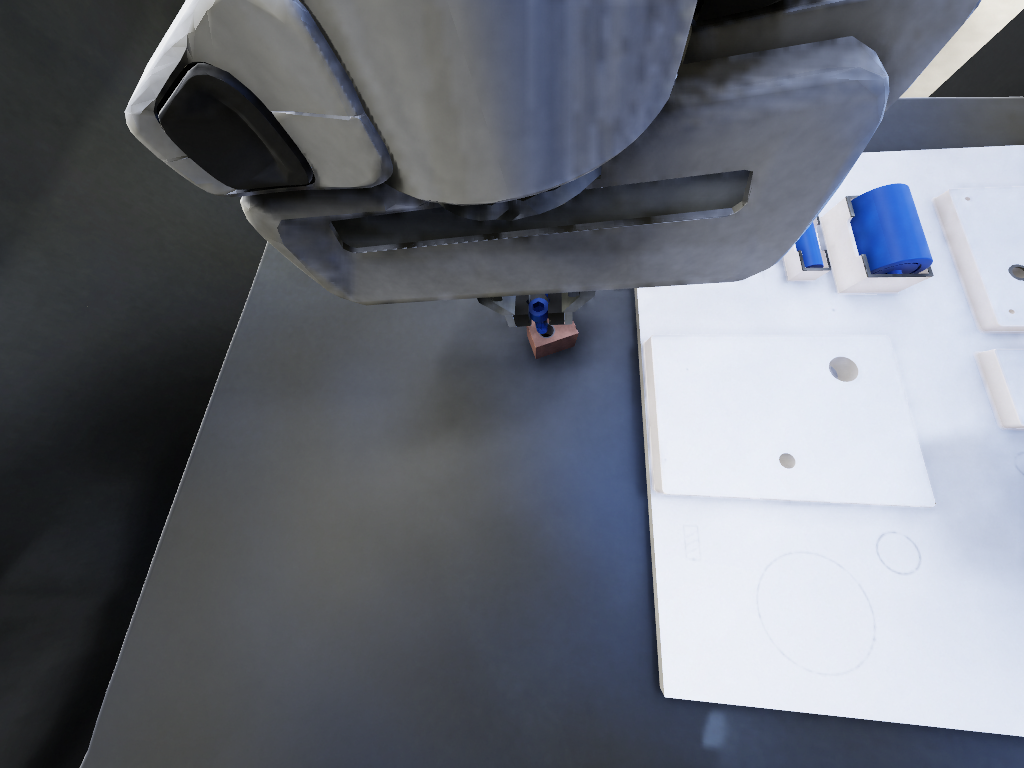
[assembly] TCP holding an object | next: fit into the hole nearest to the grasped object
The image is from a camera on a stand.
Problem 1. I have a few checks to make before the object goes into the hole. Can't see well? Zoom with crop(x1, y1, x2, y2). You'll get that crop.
crop(500, 280, 600, 380)
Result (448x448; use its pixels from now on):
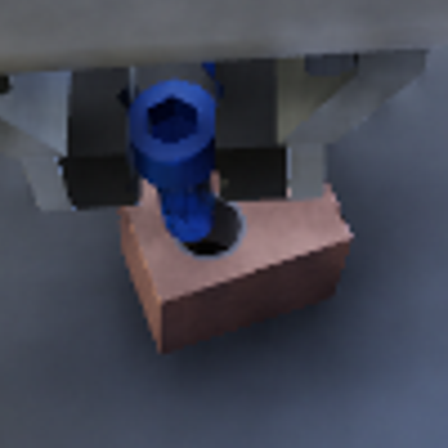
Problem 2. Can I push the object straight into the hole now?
No. Tilt the object's tail end 5° to the right and 4° toward the viewer, pivoting on its lower end. Move the object 2.9 mm to the right. Then guide it straight in.
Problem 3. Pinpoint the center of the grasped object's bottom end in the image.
[190, 219]
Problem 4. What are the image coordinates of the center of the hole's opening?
[208, 226]
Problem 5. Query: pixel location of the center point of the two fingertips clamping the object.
[182, 167]
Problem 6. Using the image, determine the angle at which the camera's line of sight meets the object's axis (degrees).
29°
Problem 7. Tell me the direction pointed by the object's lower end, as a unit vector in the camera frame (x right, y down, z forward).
[0.17, 0.31, 0.93]
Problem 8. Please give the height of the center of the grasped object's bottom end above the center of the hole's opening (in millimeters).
2.3 mm
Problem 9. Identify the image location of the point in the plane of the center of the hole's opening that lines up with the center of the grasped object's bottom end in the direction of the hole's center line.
[190, 225]
